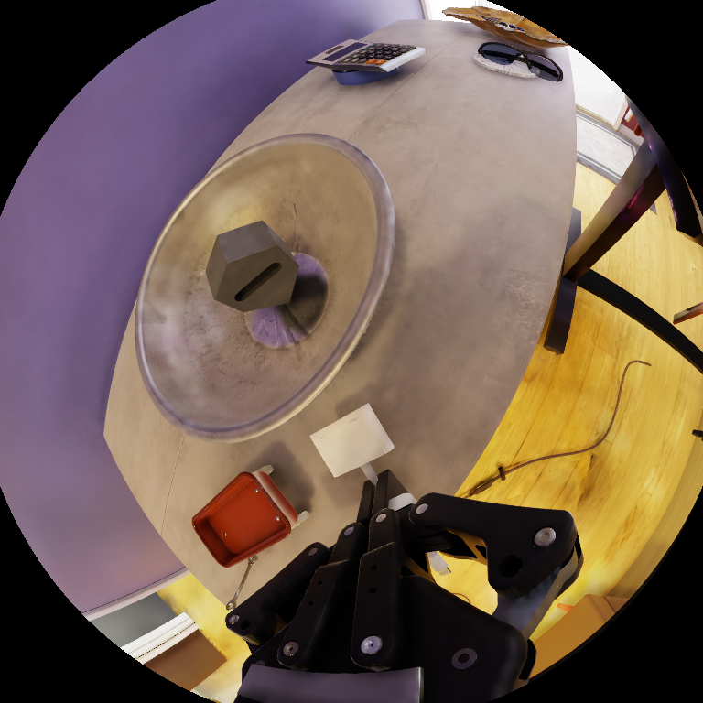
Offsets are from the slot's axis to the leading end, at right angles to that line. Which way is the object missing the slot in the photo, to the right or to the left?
It's missing it to the right.
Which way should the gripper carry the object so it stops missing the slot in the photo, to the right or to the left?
It should carry it to the left.
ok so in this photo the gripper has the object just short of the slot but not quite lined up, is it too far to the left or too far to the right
too far to the right
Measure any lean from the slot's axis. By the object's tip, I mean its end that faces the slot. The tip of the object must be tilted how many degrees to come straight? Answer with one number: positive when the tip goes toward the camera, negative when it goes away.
-5°
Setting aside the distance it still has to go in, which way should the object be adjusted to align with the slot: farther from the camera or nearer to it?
Nearer
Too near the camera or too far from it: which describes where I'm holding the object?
Too far from it.
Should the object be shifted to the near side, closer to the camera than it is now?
Yes
